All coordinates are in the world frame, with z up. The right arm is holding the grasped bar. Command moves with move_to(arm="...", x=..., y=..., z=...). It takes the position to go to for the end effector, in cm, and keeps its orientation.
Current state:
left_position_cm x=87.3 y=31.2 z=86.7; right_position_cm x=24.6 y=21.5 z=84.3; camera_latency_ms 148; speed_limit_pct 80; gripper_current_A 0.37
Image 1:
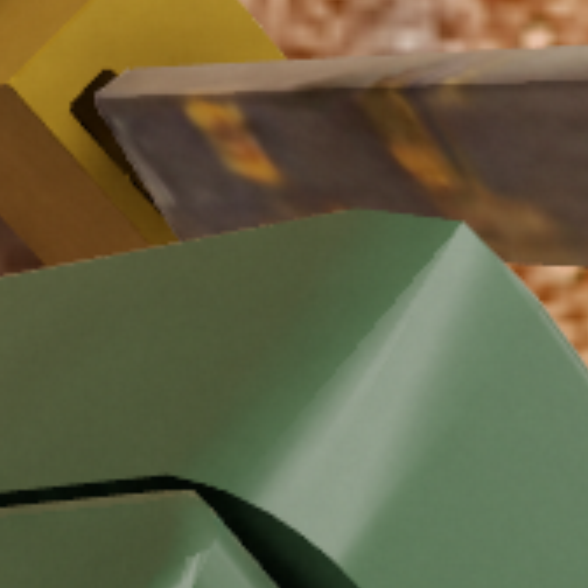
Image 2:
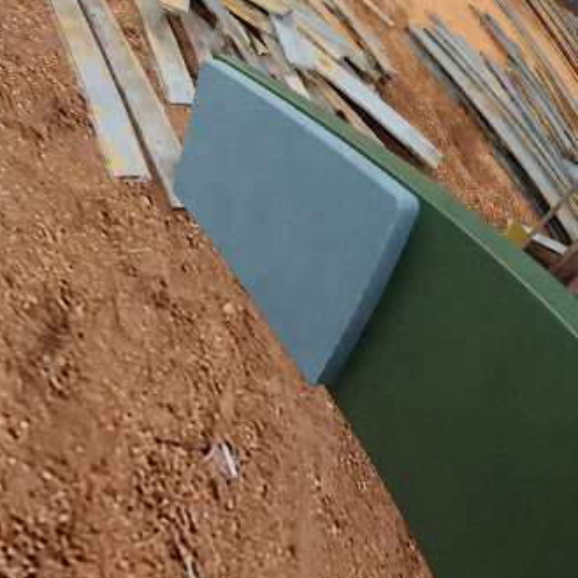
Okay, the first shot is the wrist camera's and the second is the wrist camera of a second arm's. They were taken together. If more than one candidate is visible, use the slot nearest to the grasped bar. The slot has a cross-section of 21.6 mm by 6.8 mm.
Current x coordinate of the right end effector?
24.6 cm
